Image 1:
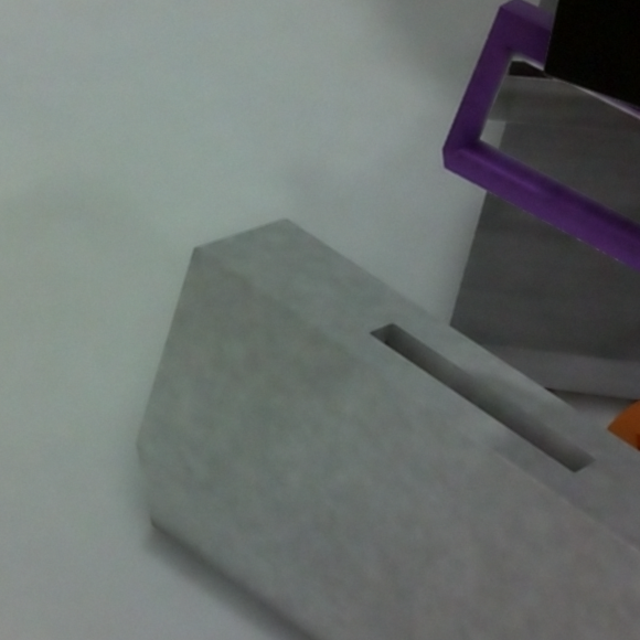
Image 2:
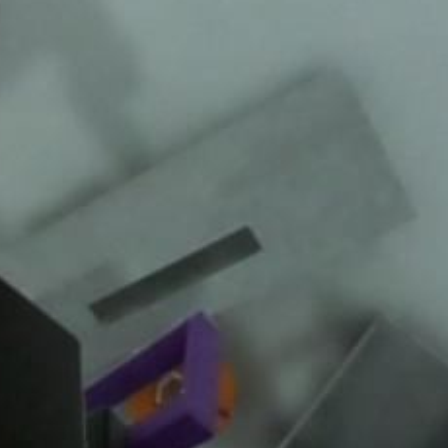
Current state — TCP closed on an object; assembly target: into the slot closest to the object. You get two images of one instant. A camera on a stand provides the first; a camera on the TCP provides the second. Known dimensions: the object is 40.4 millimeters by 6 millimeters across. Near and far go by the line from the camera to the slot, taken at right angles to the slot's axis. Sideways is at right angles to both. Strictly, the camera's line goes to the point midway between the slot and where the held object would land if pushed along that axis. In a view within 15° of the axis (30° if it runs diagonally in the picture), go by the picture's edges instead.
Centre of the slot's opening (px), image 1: (479, 395)
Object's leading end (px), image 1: (561, 224)
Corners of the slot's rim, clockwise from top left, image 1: (368, 332), (392, 322), (597, 460), (574, 473)
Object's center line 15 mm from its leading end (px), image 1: (601, 136)
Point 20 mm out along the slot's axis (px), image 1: (522, 289)
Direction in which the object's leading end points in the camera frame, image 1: [-0.25, 0.81, 0.53]
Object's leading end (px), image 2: (125, 370)
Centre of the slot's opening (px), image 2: (172, 278)
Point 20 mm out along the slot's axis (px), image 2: (165, 332)
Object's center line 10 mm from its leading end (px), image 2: (117, 407)
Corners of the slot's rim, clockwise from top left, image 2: (86, 305), (248, 225), (263, 249), (103, 327)
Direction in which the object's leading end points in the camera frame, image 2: [0.20, -0.56, 0.80]
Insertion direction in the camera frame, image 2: [0.18, -0.54, 0.82]
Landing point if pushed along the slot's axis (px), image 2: (144, 270)
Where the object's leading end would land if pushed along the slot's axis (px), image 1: (483, 417)

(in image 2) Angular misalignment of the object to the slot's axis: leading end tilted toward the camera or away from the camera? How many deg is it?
Toward, 1 deg

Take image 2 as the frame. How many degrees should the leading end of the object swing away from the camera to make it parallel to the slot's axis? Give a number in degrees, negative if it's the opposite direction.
1

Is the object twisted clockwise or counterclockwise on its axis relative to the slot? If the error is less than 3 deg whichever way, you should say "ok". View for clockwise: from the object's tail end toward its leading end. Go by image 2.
Counterclockwise

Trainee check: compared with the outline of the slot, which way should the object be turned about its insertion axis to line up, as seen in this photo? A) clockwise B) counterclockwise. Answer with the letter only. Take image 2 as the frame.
A

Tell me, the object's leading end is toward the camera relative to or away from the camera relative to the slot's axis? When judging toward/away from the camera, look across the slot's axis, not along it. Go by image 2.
Toward

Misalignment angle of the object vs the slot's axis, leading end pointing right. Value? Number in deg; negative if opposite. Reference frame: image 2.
1
